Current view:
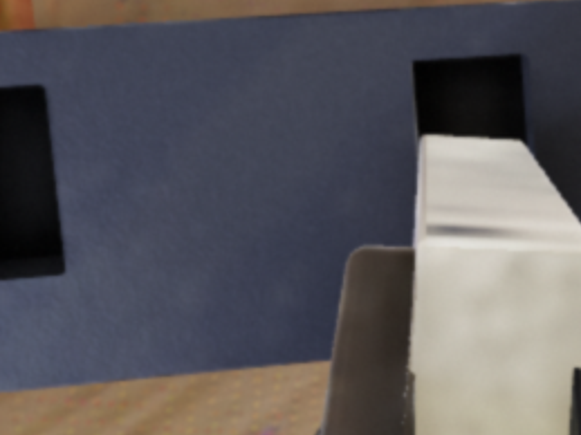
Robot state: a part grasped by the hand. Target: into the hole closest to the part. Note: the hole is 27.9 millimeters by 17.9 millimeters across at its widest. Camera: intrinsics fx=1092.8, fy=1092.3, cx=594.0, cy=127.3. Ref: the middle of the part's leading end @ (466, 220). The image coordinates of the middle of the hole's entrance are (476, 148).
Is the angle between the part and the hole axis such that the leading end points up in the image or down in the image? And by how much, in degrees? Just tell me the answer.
1 degree up
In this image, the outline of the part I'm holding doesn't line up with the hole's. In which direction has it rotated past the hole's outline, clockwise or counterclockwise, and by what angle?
Clockwise, 8°.
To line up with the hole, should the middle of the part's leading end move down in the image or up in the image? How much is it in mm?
10.1 mm up
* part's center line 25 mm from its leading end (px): (474, 260)
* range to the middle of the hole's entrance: 16.7 cm
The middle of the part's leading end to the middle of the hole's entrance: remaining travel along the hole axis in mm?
Can't tell exactly when looking along the axis: roughly 0 to 8 mm. A side view would help.
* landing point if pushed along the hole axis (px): (465, 214)
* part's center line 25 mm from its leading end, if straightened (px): (471, 256)
